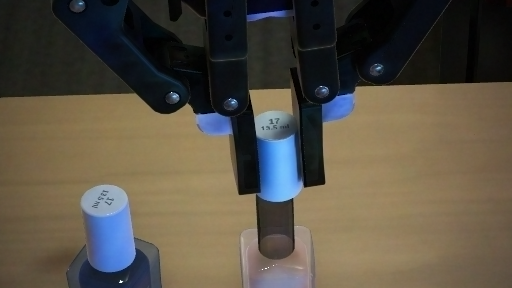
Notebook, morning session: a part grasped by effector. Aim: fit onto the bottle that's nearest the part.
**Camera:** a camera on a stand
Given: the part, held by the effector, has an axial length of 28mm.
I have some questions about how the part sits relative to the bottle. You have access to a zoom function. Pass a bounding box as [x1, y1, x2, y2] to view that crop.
[220, 80, 380, 240]
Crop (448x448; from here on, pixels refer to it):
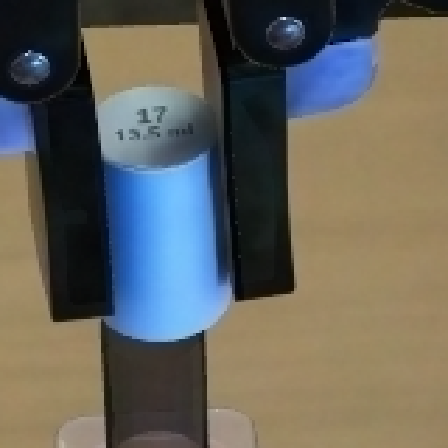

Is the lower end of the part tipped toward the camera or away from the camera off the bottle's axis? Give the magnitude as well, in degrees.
1 deg toward
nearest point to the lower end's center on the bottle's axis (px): (151, 318)
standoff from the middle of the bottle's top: 1 mm
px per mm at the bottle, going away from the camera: 5.5
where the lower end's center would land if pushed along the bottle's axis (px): (161, 303)
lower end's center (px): (161, 295)
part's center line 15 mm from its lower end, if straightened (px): (158, 206)
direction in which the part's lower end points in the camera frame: [0.05, 0.76, 0.65]
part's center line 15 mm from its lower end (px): (157, 204)
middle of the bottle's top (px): (152, 325)

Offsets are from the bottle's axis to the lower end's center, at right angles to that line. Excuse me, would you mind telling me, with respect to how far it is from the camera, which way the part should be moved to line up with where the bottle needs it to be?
Nearer the camera

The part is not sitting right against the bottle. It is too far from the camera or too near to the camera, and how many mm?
Too far from the camera, by 4 mm.
